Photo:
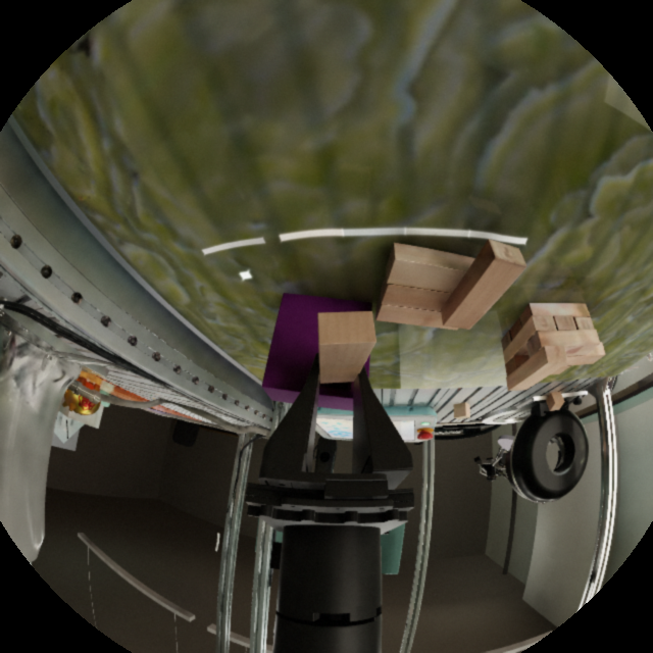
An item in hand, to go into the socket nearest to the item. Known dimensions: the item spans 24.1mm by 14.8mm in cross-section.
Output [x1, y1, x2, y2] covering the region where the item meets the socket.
[280, 300, 400, 420]
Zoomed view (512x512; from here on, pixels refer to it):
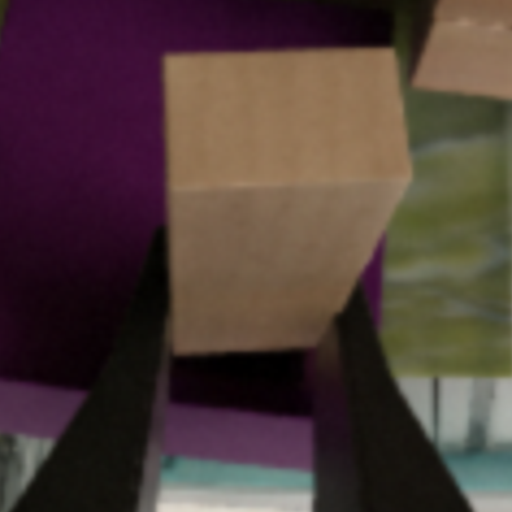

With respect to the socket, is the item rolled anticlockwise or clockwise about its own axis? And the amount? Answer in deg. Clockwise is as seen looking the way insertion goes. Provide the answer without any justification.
10° anticlockwise

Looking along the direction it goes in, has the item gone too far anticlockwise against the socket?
Yes

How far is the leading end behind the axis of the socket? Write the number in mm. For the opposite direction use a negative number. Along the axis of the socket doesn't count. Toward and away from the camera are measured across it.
1

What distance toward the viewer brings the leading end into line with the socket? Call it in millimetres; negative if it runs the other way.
1

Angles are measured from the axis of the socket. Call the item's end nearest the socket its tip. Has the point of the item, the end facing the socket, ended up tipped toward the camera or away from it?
Away from it

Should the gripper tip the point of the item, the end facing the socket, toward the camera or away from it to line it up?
Toward the camera

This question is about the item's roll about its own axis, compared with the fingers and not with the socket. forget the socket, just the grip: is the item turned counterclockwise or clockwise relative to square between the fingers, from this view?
counterclockwise
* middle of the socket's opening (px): [228, 323]
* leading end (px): [244, 307]
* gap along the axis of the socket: 8 mm
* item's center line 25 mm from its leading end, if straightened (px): [256, 250]
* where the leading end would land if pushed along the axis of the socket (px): [241, 322]
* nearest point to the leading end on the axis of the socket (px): [231, 309]
